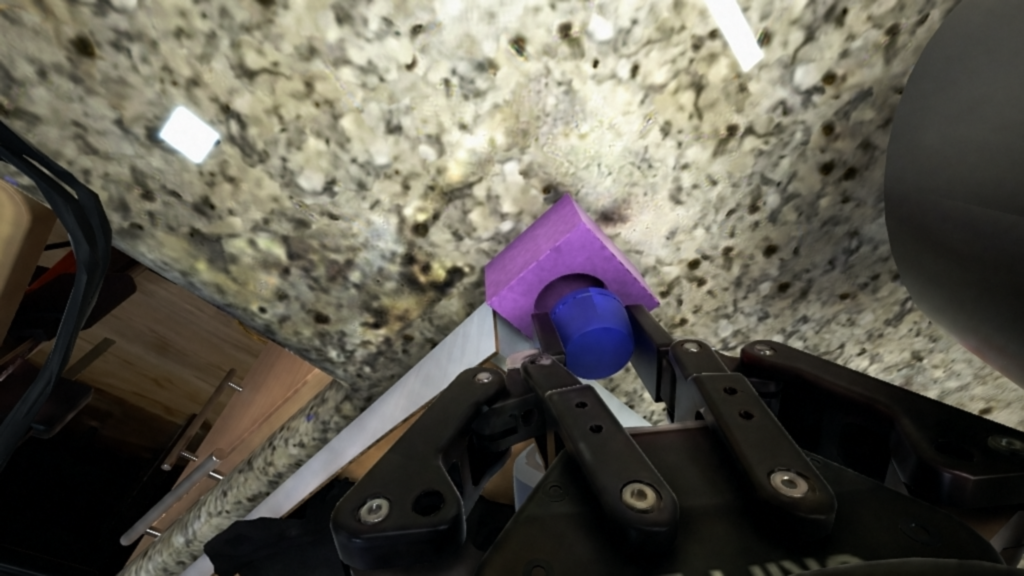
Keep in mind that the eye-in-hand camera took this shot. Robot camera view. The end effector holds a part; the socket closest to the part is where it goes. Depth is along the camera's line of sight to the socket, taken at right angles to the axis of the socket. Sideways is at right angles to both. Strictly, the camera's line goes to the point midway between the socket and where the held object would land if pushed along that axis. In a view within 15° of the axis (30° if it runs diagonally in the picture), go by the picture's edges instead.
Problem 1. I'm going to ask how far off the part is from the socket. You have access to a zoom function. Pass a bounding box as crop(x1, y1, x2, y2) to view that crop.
crop(480, 200, 660, 380)
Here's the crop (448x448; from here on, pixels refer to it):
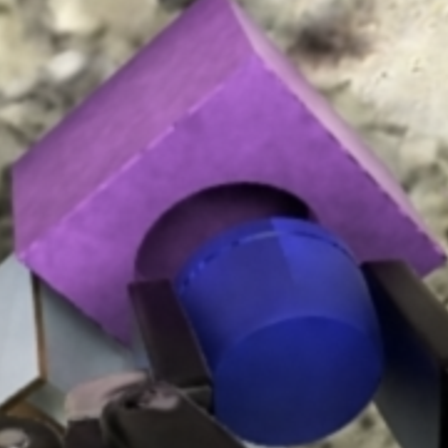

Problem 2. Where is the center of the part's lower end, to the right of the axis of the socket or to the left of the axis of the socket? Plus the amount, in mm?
3.2 mm right

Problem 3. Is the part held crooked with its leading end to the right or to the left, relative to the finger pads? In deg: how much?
1° left

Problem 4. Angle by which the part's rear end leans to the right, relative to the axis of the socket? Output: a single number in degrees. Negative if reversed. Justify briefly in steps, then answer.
Leading end at [262, 296]
20 mm back along its center line: [293, 377]
If it were straight, that would be at [292, 376]
The difference has a component of 0.2 px to the right
At about 6.89 px/mm, that's 0.2 / 6.89 = 0.0 mm
Its rear end leans asin(0.0 / 20) = 0° that way
Final answer: 0

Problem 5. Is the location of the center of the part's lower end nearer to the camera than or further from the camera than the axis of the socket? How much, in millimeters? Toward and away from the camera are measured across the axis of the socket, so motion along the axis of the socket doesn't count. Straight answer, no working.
3.0 mm further

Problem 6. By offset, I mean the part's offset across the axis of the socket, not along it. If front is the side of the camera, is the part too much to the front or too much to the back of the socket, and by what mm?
Too much to the back, 3.0 mm.

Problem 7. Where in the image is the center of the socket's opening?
[230, 266]

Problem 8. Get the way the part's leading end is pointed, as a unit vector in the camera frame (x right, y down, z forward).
[-0.08, -0.53, 0.84]

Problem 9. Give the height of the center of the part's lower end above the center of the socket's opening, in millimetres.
6.5

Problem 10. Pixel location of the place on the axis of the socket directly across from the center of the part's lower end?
[238, 289]

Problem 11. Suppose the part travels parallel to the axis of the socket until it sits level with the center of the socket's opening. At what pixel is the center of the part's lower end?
[254, 274]
